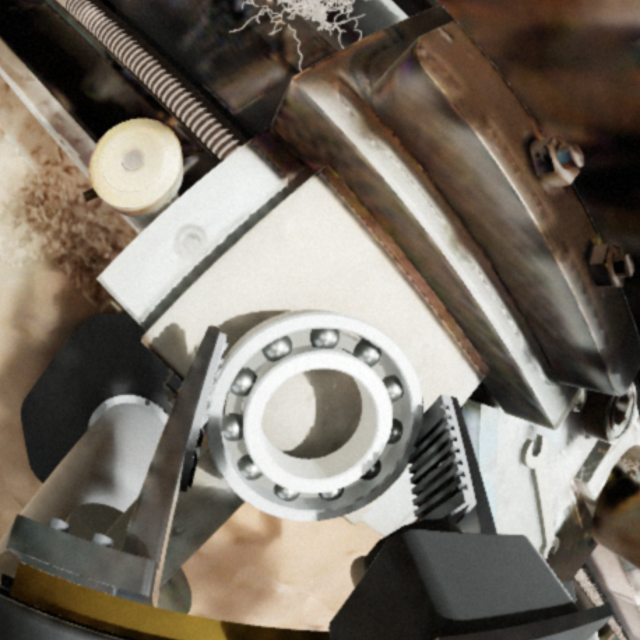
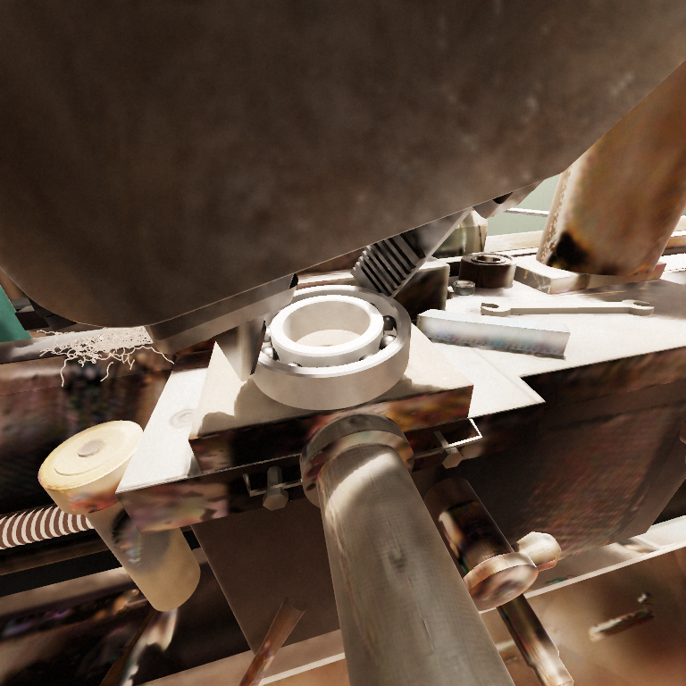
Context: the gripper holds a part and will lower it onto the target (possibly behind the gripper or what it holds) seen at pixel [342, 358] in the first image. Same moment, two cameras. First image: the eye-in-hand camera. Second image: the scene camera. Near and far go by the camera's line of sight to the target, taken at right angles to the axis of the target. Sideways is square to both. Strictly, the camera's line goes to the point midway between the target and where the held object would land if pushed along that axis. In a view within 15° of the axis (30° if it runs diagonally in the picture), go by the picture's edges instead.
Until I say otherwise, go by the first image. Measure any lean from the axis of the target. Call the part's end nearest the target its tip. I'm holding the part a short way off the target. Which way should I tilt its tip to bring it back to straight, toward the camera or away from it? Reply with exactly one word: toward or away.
toward
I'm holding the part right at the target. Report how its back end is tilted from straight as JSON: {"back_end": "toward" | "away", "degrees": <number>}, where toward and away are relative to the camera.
{"back_end": "toward", "degrees": 3}
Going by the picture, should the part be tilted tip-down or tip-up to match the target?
tip-down
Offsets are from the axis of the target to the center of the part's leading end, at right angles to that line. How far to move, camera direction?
5 mm away from the camera.
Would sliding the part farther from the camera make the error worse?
No
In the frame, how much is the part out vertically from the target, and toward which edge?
22 mm, toward the bottom edge
